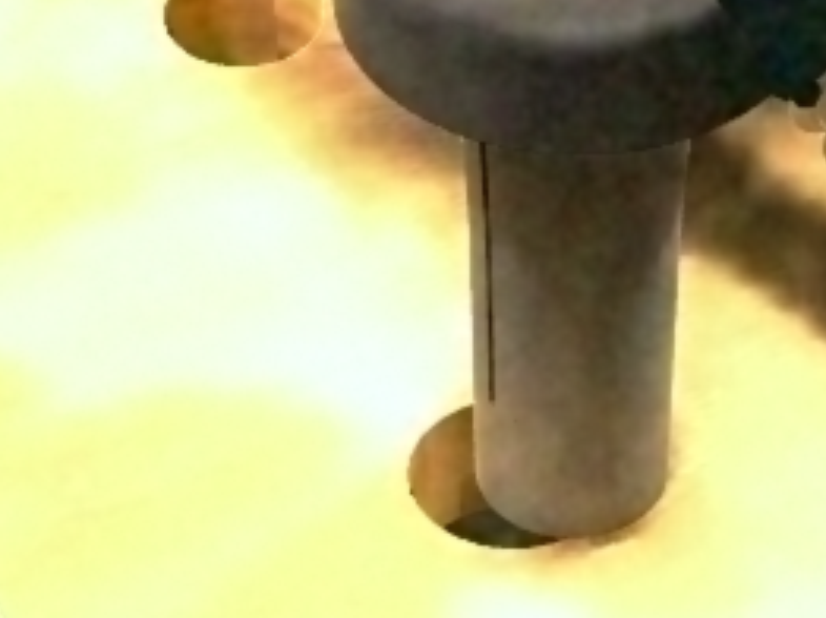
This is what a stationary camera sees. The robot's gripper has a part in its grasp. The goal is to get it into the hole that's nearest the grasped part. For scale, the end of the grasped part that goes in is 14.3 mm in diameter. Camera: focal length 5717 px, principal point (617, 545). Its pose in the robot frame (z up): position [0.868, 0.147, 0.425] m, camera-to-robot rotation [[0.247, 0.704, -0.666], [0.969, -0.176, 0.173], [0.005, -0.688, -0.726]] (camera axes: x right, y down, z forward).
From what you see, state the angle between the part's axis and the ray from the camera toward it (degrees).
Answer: 45.0 deg
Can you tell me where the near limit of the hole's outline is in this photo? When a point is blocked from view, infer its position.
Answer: (514, 548)
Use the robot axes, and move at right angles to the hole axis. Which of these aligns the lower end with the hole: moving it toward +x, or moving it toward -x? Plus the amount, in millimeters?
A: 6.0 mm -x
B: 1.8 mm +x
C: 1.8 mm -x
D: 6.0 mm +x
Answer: C
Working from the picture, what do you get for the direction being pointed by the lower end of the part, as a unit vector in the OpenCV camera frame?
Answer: [-0.01, 0.70, 0.72]
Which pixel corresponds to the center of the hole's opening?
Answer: (514, 471)
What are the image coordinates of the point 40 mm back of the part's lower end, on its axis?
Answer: (576, 53)
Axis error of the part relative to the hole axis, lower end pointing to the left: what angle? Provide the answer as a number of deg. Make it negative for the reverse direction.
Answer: 0.5
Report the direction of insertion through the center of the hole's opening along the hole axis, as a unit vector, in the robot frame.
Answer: [0.00, 0.00, -1.00]
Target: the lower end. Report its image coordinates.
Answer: (571, 472)
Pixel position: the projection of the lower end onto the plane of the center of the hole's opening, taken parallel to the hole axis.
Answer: (571, 479)
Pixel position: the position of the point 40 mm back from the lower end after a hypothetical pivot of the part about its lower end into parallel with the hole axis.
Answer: (571, 58)
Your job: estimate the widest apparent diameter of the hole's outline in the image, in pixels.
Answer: 211 px
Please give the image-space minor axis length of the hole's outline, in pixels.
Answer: 150 px
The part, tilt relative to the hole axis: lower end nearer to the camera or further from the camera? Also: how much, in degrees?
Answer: Nearer, 0.8 deg
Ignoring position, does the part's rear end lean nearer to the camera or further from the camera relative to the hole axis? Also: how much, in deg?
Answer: Further, 0.8 deg
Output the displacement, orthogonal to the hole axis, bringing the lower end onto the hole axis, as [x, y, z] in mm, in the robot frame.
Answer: [-1.8, -3.9, 0.0]
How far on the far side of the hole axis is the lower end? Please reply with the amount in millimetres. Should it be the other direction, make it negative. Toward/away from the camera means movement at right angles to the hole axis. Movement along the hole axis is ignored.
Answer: -0.8
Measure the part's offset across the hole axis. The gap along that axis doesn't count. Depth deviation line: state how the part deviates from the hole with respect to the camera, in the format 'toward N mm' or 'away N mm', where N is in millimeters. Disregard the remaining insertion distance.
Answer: toward 0.8 mm
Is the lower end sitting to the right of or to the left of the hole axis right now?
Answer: Right
